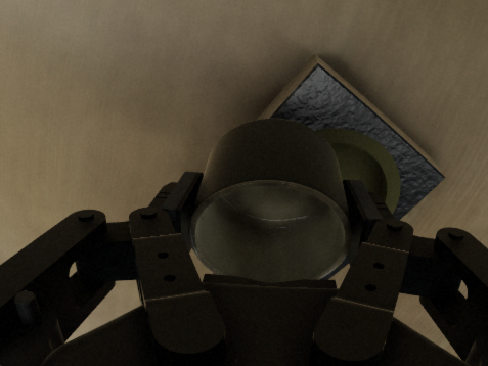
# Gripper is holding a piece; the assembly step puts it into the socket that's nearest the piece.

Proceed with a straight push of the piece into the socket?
Not yet. Tilt the piece's rear end 9 degrees toward the viewer, pivoting on its leading end. Move the piece 25 mm to the right and 26 mm away from the viewer. Then push it straight in.
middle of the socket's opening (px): x=329, y=196
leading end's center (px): x=273, y=174
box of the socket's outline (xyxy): [270, 142, 386, 241]
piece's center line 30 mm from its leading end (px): x=270, y=225
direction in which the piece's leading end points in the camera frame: [0.05, -0.53, 0.85]
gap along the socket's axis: 20 mm
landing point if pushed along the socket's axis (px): x=274, y=153
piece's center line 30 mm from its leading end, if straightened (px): x=271, y=215
